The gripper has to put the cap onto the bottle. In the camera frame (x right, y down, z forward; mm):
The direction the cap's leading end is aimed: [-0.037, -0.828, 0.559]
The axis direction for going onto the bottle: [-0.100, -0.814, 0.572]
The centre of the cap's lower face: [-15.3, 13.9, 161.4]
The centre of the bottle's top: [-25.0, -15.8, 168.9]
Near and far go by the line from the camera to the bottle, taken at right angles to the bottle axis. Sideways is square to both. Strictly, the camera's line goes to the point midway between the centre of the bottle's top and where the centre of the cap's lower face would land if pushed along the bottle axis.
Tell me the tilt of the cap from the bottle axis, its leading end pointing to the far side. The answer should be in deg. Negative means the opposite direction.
-1
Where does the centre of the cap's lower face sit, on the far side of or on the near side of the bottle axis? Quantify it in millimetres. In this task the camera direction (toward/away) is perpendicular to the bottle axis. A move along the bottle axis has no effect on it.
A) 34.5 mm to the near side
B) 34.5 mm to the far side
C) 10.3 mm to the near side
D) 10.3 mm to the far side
D
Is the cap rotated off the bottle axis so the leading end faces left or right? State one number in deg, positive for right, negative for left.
4
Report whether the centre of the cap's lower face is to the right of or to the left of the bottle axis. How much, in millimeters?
7.6 mm right
